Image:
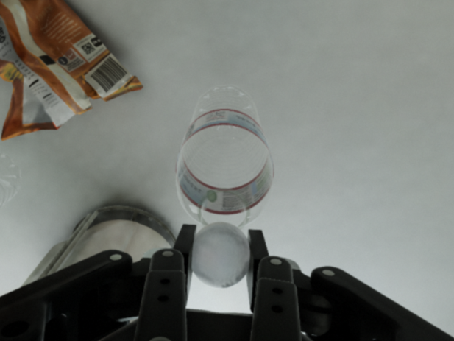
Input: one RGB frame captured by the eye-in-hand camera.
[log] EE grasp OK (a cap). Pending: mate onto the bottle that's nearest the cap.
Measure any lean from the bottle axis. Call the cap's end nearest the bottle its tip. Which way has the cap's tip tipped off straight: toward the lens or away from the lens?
Away from the lens, by 19.7°.
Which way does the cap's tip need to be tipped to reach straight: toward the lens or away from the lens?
Toward the lens, by 19.7°.
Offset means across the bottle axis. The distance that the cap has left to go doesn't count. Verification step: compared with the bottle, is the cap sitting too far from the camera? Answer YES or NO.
YES
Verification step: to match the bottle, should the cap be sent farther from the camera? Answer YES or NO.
NO
